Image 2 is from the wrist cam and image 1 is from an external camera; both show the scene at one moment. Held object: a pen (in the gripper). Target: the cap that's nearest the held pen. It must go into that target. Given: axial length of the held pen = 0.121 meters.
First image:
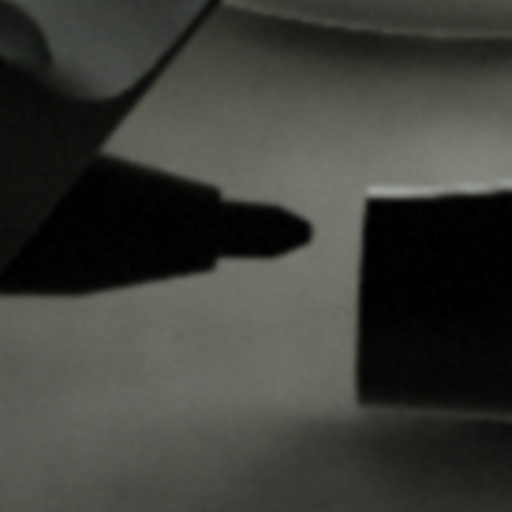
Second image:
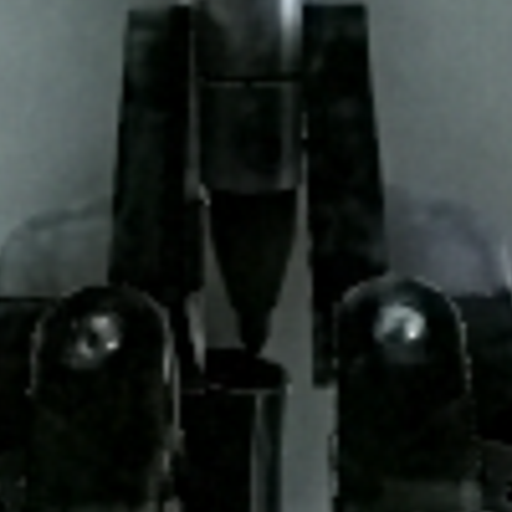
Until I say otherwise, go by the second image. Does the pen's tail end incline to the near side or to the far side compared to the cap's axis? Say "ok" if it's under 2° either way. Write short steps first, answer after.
If it were straight, the pen would be seen about 70° from end-on
It's seen about 63° from end-on
Its tail end leans 70 - 63 = 7° to the near side, so its leading end points to the far side
So: Near side

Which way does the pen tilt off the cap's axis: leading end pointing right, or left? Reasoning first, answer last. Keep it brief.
Leading end at (254, 354)
30 mm back along its center line: (251, 118)
If it were straight, that would be at (301, 116)
The difference has a component of 48.5 px left
At about 8.66 px/mm, that's 48.5 / 8.66 = 5.6 mm
Its tail end leans asin(5.6 / 30) = 11° that way, so its leading end points right
So: Right

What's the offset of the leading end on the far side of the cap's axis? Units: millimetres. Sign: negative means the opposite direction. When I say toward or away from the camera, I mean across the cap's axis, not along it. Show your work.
The second image: leading end at (254, 354), cap at (229, 368)
The first image: leading end at (313, 232), cap at (364, 297)
Let g be the gap along the axis, d the offset away from the second image's camera, and s the offset to the right in the second image
s ≈ 2.7 mm
In the second image it looks 2.2 mm out along the axis: 0.93 g + 0.36 d = 2.2
In the first image it looks -4.5 mm across the axis (down is positive): 0.87 d - 0.49 s = -4.5
Solving: g = 3.8 mm, d = -3.7 mm
So: -3.7

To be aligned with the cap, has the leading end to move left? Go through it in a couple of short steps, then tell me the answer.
Leading end at (254, 354), cap at (229, 368)
Gap along the axis ≈ 3.8 mm
Pushed straight in, it lands at (248, 382)
Its miss has a component of 21.4 px right
Scale that way ≈ 8.08 px/mm
Offset = 21.4 / 8.08 = 2.6 mm
So: Yes
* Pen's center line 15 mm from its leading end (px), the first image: (94, 221)
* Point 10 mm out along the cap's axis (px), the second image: (244, 293)
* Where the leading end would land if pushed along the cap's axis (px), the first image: (367, 234)
